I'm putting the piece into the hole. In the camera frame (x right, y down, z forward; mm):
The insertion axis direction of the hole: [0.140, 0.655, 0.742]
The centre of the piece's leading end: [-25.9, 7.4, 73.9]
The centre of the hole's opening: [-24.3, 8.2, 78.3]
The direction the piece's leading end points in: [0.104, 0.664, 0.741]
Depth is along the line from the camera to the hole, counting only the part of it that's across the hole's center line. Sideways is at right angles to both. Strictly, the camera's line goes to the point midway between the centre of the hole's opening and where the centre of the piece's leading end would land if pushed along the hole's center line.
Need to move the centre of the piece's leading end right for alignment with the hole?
Yes
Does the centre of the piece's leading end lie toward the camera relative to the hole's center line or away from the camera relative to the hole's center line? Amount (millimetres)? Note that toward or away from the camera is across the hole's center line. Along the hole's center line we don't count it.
1.3 mm toward
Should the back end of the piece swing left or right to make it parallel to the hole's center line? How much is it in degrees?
1.9° left
